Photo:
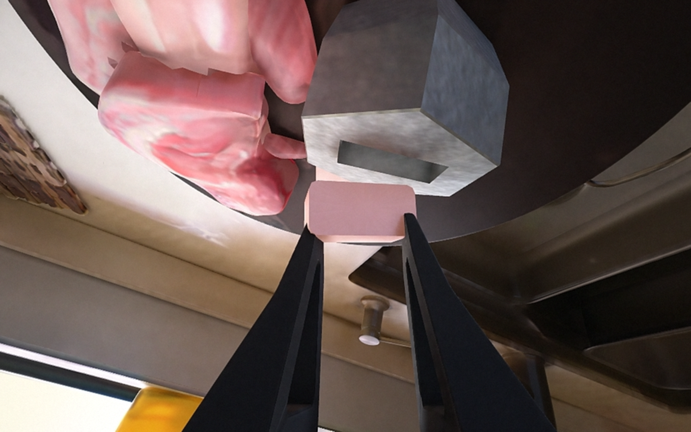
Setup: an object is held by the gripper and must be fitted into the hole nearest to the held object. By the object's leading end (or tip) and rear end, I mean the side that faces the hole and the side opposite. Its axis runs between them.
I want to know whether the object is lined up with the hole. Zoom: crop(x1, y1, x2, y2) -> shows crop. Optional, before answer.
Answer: crop(260, 60, 540, 340)
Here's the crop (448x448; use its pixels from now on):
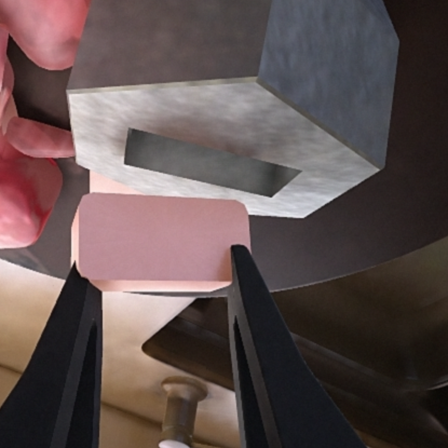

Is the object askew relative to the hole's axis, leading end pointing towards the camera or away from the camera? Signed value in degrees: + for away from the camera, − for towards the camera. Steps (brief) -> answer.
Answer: If it were straight, the object would be seen about 73° from end-on
It's seen about 73° from end-on
Its rear end leans 73 - 73 = 0°
Answer: 0

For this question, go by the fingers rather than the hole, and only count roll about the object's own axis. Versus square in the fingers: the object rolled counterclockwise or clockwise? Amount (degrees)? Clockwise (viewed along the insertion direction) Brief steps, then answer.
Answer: Across its leading end, its midline runs from (77, 205) to (228, 212)
Square in the fingers, that would run from (78, 212) to (233, 205)
So it's rolled about 17° clockwise
Answer: clockwise, 17°

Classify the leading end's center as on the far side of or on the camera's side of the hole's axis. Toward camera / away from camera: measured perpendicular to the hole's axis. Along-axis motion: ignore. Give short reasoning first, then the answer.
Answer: Leading end at (155, 209), hole at (205, 166)
Gap along the axis ≈ 12.1 mm
Pushed straight in, it lands at (165, 163)
Its miss has a component of 4.7 px away from the camera
Scale that way ≈ 1.63 px/mm
Offset = 4.7 / 1.63 = 2.9 mm
Answer: far side

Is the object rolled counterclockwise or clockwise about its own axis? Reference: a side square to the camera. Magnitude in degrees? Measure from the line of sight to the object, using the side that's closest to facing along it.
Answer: clockwise, 15°

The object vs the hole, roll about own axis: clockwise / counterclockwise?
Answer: clockwise

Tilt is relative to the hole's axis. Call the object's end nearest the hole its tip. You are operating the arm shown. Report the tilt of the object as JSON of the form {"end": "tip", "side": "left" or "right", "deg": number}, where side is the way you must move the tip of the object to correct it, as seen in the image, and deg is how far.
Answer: {"end": "tip", "side": "right", "deg": 14}

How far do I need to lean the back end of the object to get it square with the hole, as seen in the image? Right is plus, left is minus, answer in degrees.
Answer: -14°
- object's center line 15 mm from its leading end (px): (156, 269)
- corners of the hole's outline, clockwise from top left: (127, 127), (303, 169), (269, 199), (123, 164)
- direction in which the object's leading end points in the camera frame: [-0.02, -0.98, 0.20]
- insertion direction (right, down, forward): [0.22, -0.95, 0.21]
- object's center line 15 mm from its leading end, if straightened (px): (141, 268)
